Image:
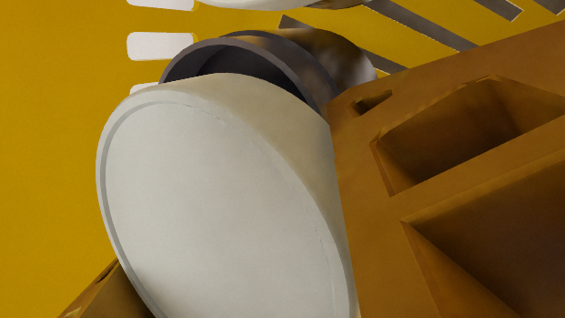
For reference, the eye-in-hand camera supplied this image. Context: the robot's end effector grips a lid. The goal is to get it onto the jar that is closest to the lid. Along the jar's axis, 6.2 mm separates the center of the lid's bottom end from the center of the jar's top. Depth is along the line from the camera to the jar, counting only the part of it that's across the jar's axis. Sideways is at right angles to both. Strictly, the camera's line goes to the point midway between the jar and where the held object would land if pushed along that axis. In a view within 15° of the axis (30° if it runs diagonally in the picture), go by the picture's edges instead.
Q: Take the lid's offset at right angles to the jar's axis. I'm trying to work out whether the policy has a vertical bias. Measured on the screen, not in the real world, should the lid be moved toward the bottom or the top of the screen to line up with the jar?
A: Top
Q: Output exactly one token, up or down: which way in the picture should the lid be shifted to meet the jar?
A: up
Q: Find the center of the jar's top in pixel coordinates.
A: [224, 146]
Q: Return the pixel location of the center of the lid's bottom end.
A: [235, 202]
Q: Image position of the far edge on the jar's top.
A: [173, 188]
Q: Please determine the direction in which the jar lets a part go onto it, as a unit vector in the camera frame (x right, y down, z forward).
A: [0.57, -0.26, 0.78]
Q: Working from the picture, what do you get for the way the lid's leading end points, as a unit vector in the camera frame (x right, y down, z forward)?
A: [0.57, -0.25, 0.78]
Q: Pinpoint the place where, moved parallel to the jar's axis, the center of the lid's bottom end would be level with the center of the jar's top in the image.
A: [250, 189]
